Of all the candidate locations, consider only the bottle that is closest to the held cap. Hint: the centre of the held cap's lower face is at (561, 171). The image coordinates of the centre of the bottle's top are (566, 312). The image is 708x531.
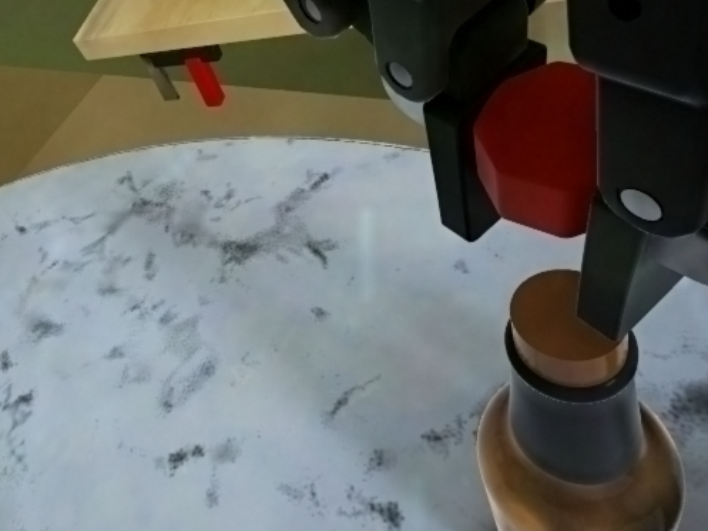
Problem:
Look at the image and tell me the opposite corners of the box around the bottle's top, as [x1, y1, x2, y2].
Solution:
[509, 269, 629, 361]
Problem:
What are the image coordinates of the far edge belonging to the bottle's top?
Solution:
(564, 268)
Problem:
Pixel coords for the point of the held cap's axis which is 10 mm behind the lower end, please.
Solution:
(561, 134)
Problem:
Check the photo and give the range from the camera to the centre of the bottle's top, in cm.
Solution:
14.7 cm
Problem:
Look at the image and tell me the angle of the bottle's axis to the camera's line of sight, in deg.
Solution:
31
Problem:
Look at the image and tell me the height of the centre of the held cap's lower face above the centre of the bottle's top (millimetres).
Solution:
36.7
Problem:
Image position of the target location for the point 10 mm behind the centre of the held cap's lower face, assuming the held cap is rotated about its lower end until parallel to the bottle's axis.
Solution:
(559, 127)
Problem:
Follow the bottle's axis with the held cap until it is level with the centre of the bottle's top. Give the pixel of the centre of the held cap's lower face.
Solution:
(566, 293)
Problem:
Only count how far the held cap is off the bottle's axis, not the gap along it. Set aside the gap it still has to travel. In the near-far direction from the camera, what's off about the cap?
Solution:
It's too far from the camera.
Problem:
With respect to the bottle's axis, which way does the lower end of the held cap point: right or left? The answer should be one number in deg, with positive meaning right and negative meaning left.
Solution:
-1
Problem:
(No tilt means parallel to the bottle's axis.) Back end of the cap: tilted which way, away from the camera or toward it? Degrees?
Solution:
Toward the camera, 8°
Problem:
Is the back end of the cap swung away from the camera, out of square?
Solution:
No
